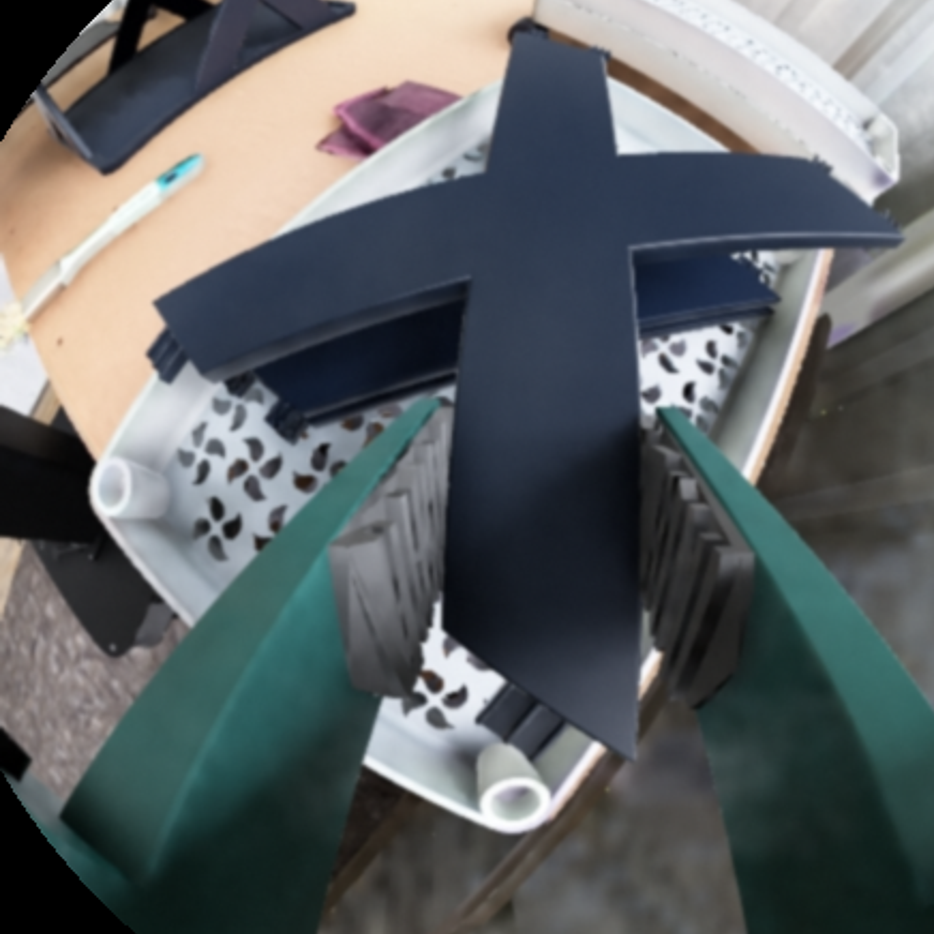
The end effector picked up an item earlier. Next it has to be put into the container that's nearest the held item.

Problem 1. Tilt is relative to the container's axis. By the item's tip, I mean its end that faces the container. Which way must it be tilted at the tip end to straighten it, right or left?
left
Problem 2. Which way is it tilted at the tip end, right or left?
right
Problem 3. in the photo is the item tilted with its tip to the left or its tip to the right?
right
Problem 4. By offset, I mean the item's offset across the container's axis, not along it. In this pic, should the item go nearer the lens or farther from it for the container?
Farther
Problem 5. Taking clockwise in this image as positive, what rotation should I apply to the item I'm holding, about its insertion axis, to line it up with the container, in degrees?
-5°
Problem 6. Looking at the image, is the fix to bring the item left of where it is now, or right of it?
The fix is to bring it right.
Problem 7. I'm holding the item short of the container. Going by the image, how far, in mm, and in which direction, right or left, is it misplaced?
4.6 mm, left
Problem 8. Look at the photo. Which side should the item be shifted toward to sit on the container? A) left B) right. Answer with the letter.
B
